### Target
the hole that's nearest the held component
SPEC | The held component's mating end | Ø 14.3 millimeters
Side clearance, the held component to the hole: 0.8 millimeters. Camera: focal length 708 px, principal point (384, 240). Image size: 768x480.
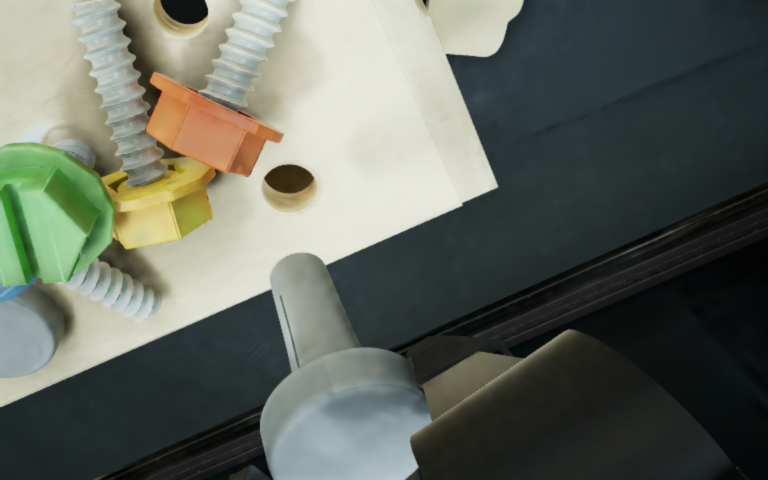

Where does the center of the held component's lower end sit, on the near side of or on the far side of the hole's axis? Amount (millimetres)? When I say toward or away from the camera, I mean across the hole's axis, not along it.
0.6 mm to the far side
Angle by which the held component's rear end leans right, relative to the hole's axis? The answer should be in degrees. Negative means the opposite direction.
10
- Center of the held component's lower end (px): (298, 275)
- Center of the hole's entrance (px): (289, 189)
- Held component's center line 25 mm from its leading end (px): (321, 342)
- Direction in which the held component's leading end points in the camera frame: [-0.29, -0.54, 0.79]
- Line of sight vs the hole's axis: 29 deg
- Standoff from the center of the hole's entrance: 42.1 mm
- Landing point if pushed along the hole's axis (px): (295, 190)
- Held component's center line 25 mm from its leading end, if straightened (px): (300, 344)
